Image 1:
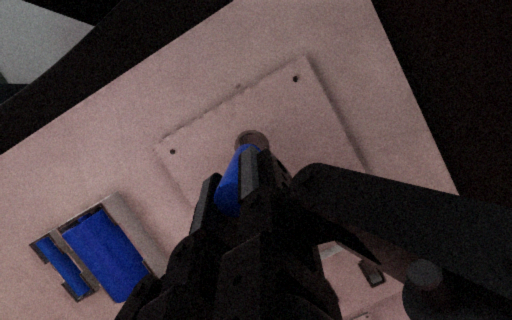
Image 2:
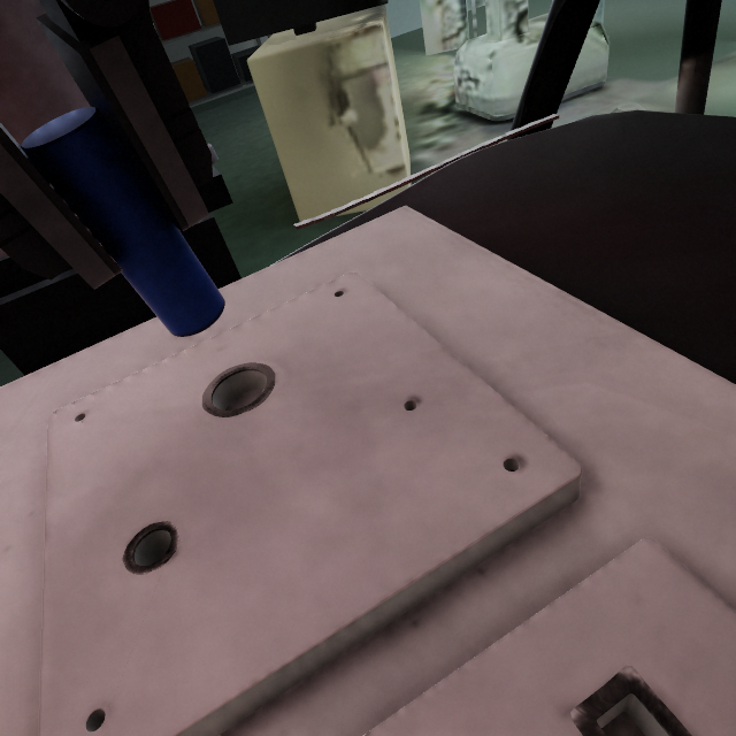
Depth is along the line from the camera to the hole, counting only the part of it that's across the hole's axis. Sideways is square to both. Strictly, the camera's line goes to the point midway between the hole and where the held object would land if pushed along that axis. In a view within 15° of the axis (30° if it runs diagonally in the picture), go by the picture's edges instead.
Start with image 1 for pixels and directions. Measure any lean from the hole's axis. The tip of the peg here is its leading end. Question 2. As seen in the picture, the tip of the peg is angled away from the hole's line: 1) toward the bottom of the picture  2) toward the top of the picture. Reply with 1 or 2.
2
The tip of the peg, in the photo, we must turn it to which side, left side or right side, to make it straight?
left
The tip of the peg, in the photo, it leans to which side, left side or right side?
right
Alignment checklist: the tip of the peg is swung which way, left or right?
right
